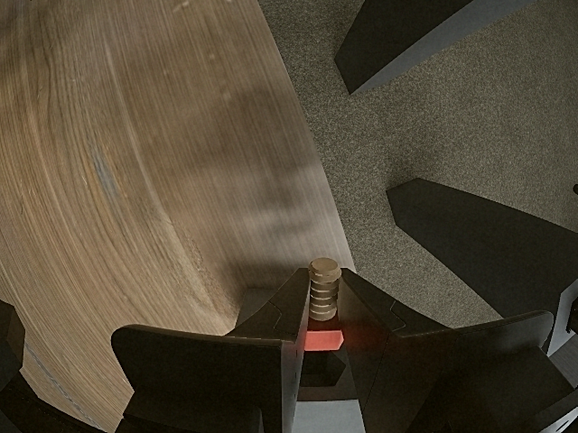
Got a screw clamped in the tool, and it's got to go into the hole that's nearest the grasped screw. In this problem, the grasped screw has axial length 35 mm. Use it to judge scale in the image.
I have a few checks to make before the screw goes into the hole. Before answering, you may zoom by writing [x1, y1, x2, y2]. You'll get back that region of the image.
[210, 190, 410, 390]
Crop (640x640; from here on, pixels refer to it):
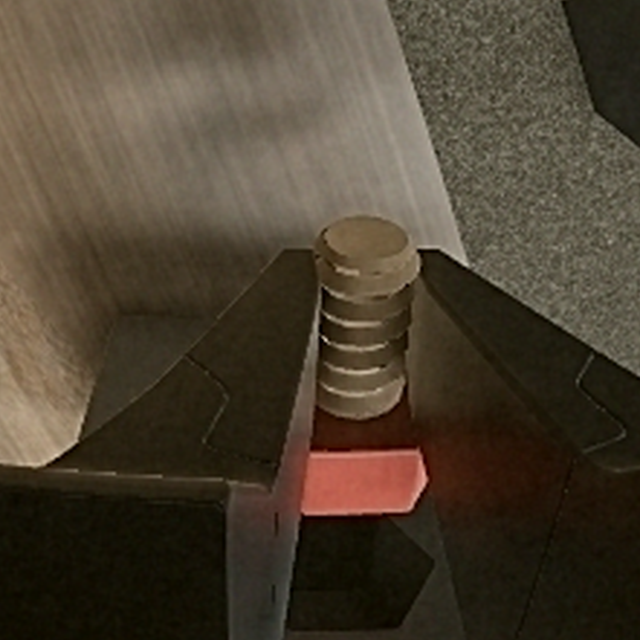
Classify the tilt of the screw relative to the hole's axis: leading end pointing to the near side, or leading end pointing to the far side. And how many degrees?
Far side, 7.2°
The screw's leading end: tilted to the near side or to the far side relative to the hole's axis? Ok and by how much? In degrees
Far side, 7.2°
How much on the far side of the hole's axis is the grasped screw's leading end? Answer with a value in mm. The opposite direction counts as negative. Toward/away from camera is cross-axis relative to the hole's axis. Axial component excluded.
-2.2
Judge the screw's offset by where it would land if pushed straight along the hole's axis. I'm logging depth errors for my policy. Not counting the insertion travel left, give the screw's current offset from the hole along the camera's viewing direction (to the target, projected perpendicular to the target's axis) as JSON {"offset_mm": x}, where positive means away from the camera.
{"offset_mm": -2.2}
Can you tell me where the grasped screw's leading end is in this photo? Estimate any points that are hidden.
(348,450)
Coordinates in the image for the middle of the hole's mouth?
(338,565)
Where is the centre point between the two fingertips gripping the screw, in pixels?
(348,287)
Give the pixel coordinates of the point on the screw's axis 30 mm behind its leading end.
(366,272)
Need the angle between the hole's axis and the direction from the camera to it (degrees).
43.8°
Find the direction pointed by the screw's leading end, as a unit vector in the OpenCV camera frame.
[-0.01, 0.93, 0.37]
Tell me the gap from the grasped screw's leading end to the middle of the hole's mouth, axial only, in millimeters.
25.6 mm
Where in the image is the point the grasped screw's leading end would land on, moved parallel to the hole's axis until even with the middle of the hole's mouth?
(333,575)
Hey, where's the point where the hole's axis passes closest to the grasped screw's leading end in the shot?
(352,441)
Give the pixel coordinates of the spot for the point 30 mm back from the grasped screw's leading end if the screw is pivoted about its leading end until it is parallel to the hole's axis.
(367,257)
